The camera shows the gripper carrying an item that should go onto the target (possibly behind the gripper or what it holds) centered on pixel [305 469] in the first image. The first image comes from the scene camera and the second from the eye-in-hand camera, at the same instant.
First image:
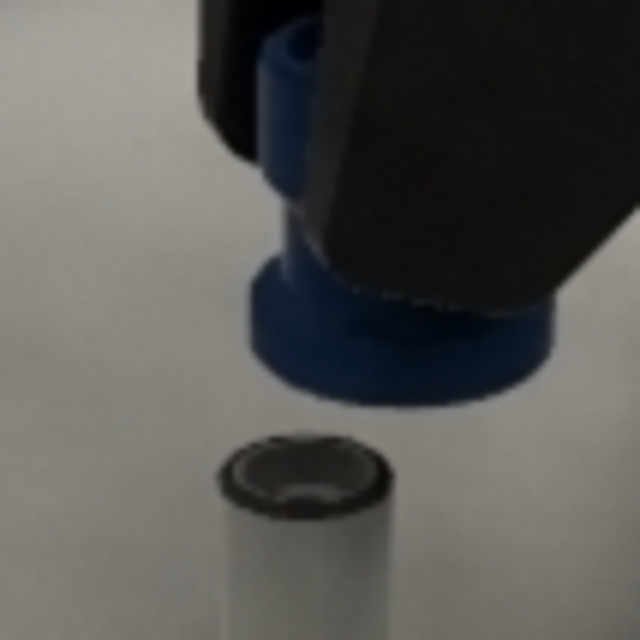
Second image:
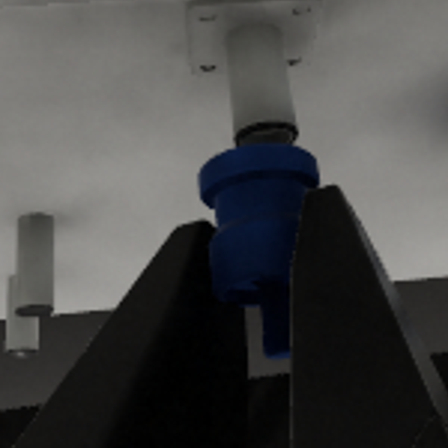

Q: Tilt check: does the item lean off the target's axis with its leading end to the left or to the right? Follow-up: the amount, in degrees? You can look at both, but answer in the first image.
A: 0°
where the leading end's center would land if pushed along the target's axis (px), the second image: (251, 126)
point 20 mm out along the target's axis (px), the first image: (303, 71)
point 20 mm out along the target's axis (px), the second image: (287, 293)
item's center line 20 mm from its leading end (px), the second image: (278, 335)
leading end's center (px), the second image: (257, 167)
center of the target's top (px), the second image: (266, 140)
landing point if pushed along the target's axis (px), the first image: (400, 455)

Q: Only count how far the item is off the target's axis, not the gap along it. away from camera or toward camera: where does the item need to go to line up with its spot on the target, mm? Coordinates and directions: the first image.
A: toward camera, 1.5 mm
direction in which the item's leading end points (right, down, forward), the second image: [-0.10, -0.88, 0.46]
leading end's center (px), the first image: (401, 348)
